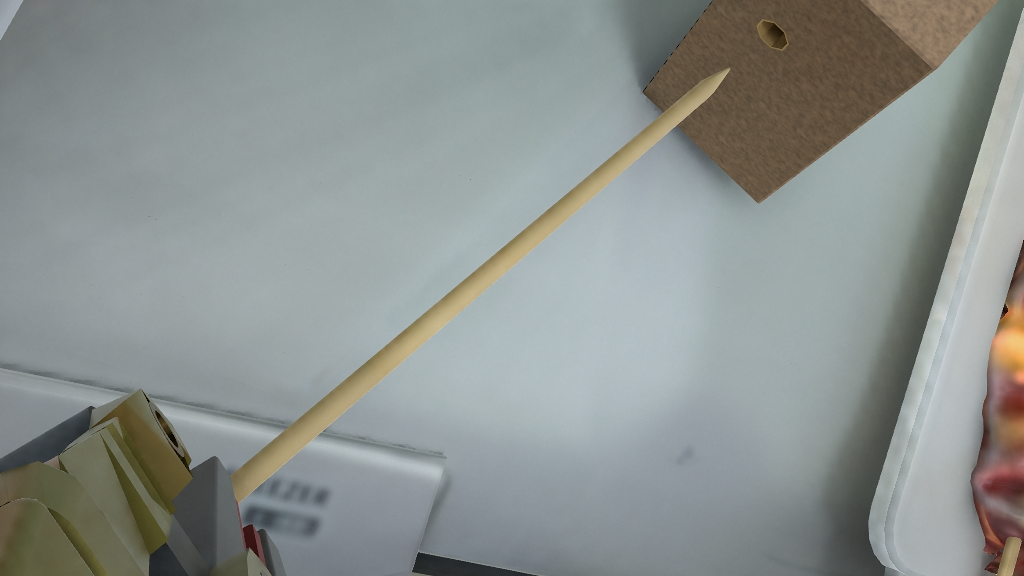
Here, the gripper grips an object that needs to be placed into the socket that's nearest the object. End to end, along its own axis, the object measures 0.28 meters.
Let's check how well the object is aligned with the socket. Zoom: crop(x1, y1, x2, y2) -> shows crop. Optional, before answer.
crop(640, 0, 840, 200)
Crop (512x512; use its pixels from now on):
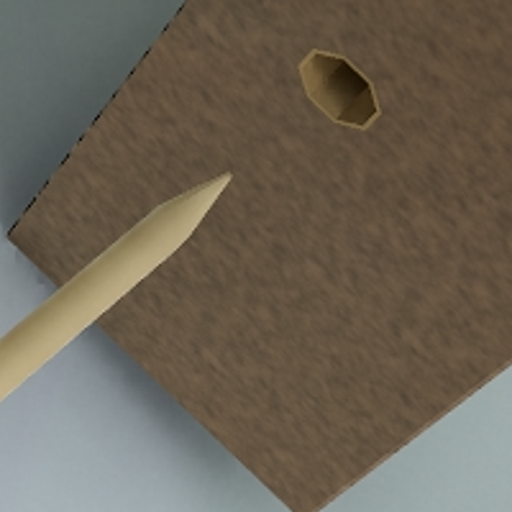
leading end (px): (229, 175)
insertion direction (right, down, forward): [0.67, -0.68, 0.30]
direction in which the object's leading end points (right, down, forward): [0.58, -0.51, 0.63]
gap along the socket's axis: 15.0 mm
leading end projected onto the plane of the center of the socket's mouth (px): (323, 78)
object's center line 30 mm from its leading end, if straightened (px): (31, 376)

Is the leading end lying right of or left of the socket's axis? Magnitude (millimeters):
left, 1.8 mm

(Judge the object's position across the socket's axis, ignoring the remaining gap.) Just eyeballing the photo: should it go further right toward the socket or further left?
It should go further right.

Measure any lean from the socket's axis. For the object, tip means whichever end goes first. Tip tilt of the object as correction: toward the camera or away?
As correction, the tip should be tilted 22° toward the camera.
